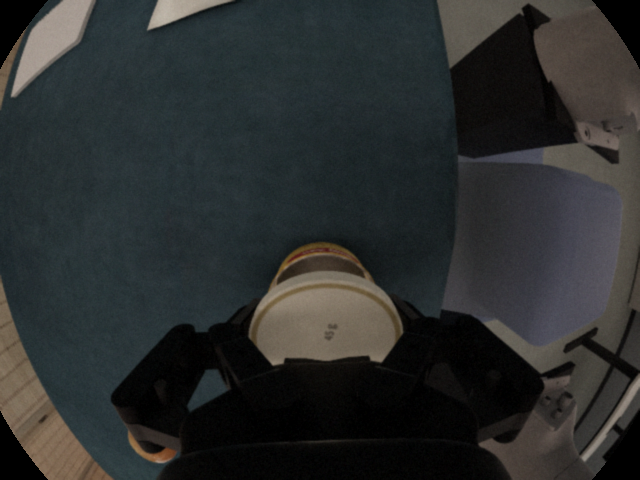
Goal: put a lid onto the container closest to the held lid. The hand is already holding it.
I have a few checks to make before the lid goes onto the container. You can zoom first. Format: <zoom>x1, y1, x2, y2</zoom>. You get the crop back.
<zoom>180, 250, 410, 480</zoom>
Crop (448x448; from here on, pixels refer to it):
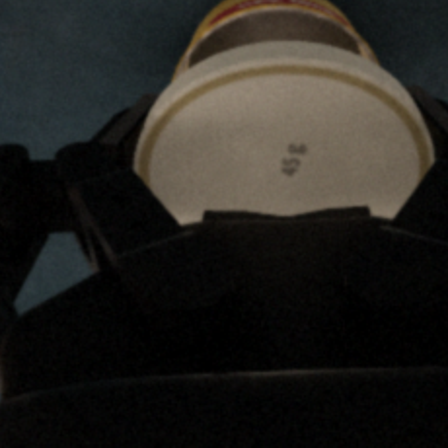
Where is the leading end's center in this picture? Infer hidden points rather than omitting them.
(284,169)
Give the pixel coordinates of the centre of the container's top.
(279,112)
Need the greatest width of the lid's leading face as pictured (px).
285
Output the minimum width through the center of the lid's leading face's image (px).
216
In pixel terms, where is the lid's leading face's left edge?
(144,173)
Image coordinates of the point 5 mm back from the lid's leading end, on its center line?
(284,181)
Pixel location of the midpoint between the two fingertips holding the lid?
(282,115)
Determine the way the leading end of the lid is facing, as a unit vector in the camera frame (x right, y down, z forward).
[-0.01, -0.32, 0.95]
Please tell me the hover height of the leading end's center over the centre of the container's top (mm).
34
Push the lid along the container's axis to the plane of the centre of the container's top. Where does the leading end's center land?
(279,113)
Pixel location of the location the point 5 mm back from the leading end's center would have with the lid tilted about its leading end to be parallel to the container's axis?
(285,179)
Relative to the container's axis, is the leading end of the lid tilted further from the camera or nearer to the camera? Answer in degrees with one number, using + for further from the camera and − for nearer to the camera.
-8
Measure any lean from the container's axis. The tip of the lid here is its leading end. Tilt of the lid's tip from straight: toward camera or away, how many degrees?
Toward, 8°
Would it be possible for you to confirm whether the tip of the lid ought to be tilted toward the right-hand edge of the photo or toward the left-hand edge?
It ought to be tilted toward the left-hand edge.
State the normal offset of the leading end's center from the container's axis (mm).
0
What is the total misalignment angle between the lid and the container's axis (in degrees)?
9
